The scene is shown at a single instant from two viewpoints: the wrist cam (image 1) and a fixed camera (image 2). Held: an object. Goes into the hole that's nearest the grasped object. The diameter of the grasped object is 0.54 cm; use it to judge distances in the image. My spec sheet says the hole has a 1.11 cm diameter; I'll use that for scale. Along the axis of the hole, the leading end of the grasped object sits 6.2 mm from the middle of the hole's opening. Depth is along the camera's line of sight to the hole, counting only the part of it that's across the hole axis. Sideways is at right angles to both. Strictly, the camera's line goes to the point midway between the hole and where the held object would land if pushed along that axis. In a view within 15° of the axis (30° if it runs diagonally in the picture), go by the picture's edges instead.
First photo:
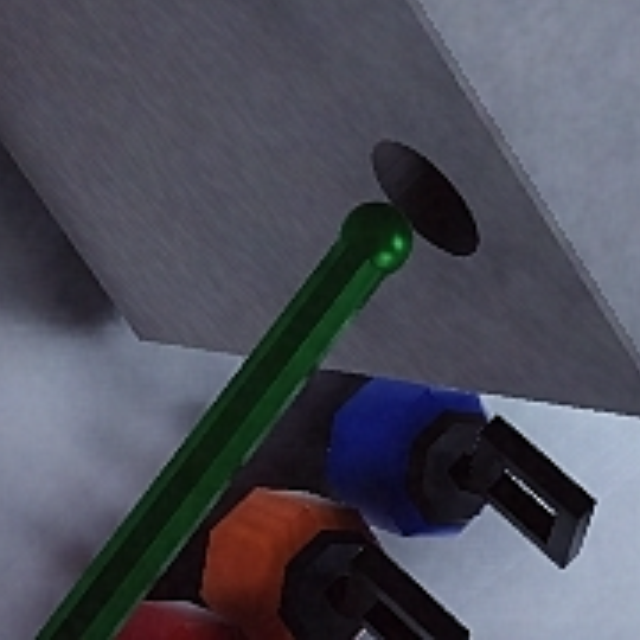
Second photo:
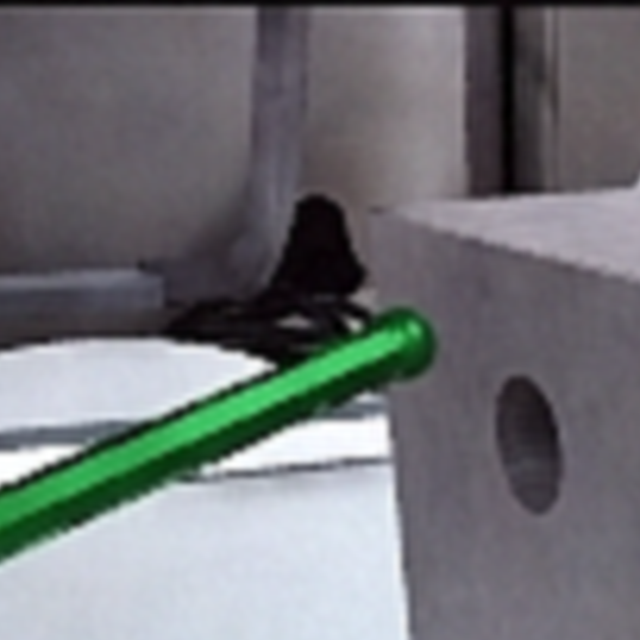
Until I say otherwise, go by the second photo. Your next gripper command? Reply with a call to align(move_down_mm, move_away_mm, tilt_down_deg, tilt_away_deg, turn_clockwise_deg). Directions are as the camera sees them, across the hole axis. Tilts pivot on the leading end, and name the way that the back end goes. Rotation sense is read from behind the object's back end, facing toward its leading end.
align(9.5, -1.9, -14, 13, 0)
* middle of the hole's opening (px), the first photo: (424, 198)
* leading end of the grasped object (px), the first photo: (398, 209)
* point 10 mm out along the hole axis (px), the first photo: (330, 282)
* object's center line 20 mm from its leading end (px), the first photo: (223, 441)
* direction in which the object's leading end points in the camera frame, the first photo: [0.59, -0.77, 0.25]
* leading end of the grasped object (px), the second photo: (427, 333)
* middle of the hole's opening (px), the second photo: (528, 445)
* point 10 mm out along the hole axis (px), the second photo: (415, 463)
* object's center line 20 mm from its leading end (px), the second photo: (222, 424)
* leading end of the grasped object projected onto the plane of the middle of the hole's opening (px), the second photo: (497, 325)
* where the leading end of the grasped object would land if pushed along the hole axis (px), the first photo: (458, 155)
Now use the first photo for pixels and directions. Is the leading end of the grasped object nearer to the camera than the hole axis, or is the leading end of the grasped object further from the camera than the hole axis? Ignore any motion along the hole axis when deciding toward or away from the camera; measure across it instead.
nearer
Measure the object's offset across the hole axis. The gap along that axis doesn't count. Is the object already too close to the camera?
Yes
